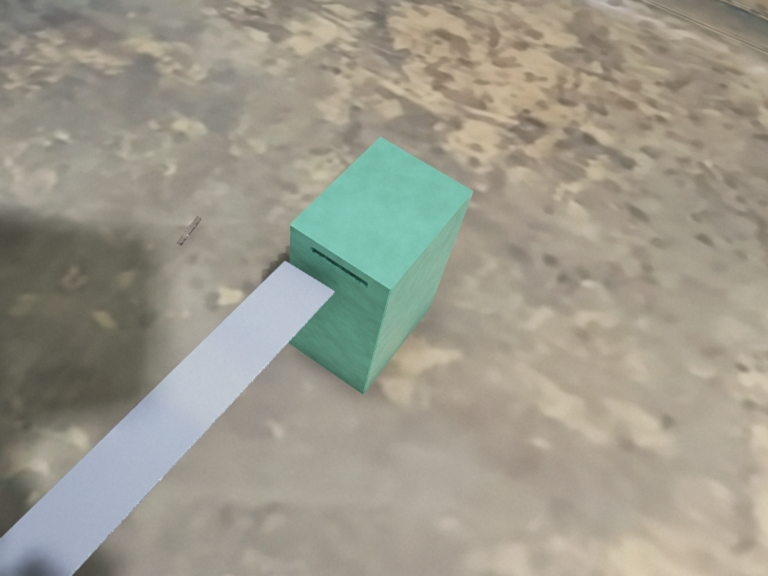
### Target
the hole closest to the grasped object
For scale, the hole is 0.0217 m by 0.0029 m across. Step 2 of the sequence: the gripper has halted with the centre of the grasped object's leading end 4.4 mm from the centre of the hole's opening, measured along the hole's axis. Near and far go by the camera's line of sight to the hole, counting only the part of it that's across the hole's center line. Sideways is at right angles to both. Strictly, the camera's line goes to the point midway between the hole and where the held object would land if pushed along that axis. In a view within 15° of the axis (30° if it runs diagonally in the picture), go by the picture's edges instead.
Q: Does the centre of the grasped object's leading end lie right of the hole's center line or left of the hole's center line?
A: Left
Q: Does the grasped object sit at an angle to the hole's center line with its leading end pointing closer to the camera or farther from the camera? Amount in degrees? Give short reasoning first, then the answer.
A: Leading end at (309, 276)
50 mm back along its center line: (195, 393)
If it were straight, that would be at (197, 394)
The difference has a component of 0.6 px farther from the camera
At about 0.91 px/mm, that's 0.6 / 0.91 = 0.7 mm
Its back end leans asin(0.7 / 50) = 1° that way, so its leading end points closer to the camera
Answer: Closer, 1°
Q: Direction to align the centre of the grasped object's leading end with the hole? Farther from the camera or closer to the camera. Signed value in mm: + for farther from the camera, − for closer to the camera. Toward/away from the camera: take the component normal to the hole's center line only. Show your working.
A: Leading end at (309, 276), hole at (338, 266)
Gap along the axis ≈ 4.4 mm
Pushed straight in, it lands at (318, 267)
Its miss has a component of 14.3 px farther from the camera
Scale that way ≈ 1.56 px/mm
Offset = 14.3 / 1.56 = 9.2 mm
Answer: -9.2
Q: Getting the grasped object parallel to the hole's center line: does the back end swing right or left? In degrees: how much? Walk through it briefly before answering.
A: Leading end at (309, 276)
50 mm back along its center line: (195, 393)
If it were straight, that would be at (197, 394)
The difference has a component of 2.5 px left
At about 3.66 px/mm, that's 2.5 / 3.66 = 0.7 mm
Its back end leans asin(0.7 / 50) = 1° that way, so its leading end points right
Answer: Right, 1°
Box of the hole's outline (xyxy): [309, 245, 368, 288]
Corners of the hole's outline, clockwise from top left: (310, 245), (368, 283), (366, 288), (309, 251)
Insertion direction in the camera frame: [0.55, -0.66, 0.51]
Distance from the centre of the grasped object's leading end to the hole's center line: 10.2 mm
